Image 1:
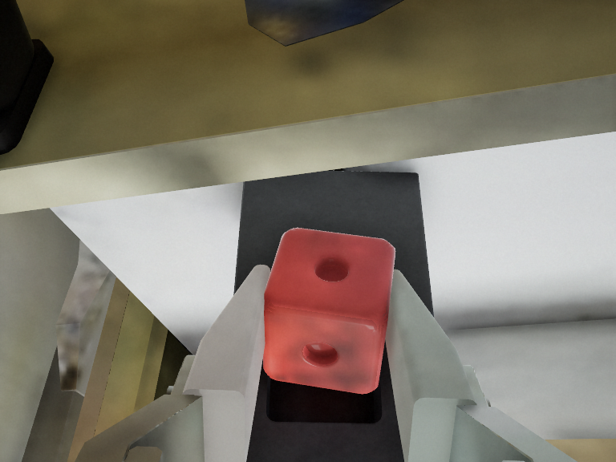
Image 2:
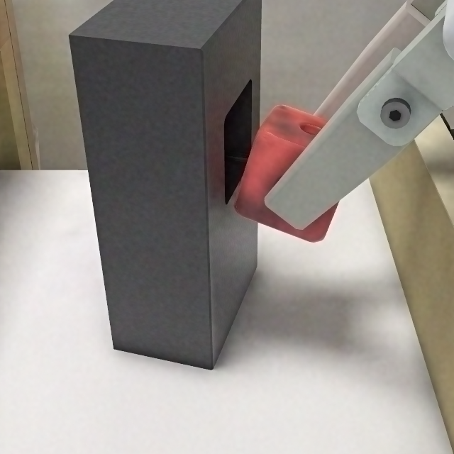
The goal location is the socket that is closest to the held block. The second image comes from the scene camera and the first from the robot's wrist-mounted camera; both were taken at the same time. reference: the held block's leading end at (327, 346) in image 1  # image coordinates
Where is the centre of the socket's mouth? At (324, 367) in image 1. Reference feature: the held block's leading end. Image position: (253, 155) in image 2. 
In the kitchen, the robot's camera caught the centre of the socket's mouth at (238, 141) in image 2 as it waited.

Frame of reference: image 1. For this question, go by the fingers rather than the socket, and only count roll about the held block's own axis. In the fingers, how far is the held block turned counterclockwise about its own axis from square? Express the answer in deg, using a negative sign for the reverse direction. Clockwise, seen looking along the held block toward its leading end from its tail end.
-8

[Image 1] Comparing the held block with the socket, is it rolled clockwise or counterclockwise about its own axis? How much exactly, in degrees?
clockwise, 10°

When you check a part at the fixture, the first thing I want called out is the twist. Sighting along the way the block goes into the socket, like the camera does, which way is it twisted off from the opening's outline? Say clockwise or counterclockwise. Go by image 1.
clockwise

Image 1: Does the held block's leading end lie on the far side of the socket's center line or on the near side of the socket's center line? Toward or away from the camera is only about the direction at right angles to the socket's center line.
far side

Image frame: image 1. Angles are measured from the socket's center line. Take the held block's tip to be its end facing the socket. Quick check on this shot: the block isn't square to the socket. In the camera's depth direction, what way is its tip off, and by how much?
Toward the camera, 14°

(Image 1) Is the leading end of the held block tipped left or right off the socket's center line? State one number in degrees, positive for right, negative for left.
1

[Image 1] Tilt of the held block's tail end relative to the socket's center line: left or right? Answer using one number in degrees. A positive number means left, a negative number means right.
1

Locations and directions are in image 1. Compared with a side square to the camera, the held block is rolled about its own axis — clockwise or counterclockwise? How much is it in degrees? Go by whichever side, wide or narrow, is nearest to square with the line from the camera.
clockwise, 6°
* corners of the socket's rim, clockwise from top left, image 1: (270, 316), (377, 318), (382, 423), (265, 421)
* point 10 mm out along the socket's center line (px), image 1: (325, 354)
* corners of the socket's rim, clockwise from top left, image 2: (252, 76), (251, 159), (225, 208), (223, 119)
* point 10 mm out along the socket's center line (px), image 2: (266, 145)
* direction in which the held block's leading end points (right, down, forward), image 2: [-0.93, -0.35, 0.09]
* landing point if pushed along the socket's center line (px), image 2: (238, 153)
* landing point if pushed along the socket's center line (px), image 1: (326, 354)

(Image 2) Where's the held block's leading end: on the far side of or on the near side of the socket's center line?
far side

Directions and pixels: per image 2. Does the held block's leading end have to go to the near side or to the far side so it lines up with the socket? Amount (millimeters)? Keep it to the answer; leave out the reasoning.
near side, 1.6 mm
